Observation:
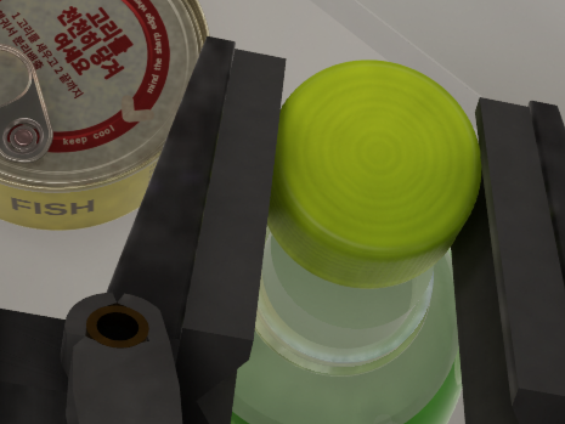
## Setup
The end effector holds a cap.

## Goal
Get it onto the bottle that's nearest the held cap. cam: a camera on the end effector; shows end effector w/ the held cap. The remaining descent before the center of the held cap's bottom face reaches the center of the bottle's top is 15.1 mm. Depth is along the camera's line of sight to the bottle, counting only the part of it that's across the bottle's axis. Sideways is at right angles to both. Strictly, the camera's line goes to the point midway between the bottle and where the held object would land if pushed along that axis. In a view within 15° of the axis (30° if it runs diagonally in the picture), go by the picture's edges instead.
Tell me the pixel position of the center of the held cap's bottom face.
(362, 186)
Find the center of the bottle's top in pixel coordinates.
(353, 246)
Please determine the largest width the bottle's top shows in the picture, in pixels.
168 px
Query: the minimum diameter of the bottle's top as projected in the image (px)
157 px
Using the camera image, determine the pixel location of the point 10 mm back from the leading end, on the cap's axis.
(374, 160)
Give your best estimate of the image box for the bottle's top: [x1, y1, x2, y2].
[270, 168, 435, 328]
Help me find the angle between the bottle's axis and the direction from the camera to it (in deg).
21 degrees
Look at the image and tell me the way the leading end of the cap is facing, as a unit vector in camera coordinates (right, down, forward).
[-0.17, 0.45, 0.88]
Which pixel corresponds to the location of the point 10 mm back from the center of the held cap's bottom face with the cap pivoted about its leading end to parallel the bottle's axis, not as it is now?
(375, 161)
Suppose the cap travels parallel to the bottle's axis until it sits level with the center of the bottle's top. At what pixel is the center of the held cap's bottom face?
(345, 221)
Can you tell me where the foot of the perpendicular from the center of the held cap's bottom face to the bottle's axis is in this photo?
(371, 213)
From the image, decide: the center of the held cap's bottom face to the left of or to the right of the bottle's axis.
Left
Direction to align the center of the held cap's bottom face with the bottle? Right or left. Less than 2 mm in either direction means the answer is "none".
Right
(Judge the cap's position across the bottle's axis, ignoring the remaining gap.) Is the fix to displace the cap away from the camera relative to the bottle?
No
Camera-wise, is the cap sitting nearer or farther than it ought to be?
farther
